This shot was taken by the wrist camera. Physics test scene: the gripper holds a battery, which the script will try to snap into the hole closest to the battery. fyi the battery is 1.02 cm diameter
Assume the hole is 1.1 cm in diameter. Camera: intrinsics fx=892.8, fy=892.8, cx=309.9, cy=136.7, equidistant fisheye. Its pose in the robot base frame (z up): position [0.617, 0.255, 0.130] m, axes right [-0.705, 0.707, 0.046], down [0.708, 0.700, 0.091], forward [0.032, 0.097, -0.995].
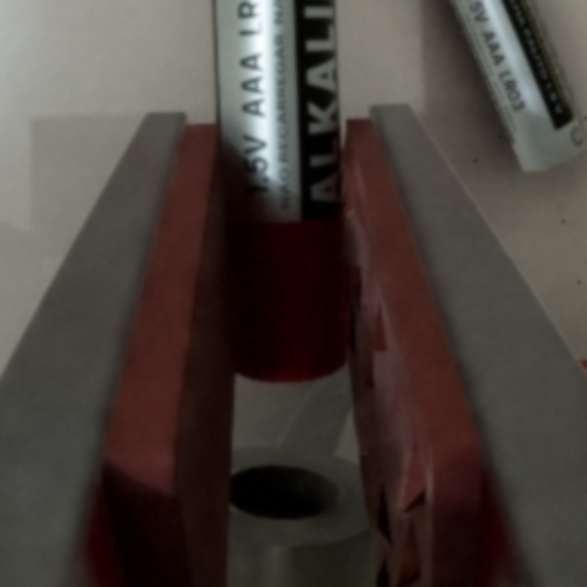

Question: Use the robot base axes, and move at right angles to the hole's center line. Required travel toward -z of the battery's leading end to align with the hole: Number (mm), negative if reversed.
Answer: 3
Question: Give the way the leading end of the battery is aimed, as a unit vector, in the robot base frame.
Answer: [0.68, 0.73, -0.01]
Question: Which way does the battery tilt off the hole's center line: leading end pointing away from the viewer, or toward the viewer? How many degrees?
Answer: away, 1°
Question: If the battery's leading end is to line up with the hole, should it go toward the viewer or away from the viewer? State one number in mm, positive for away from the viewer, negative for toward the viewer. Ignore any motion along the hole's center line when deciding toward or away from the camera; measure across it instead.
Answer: 3
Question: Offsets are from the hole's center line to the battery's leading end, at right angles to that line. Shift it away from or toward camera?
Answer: Away
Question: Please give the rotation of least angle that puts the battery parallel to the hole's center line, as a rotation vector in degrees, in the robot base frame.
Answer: [0, 0, -6]
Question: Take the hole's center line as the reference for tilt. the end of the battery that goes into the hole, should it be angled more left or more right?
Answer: left
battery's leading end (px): [288, 375]
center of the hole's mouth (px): [280, 491]
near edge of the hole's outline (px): [279, 519]
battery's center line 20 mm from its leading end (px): [278, 145]
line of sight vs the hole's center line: 62°
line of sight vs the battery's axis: 69°
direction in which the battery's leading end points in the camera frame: [0.04, 0.99, 0.10]
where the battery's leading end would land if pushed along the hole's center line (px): [281, 505]
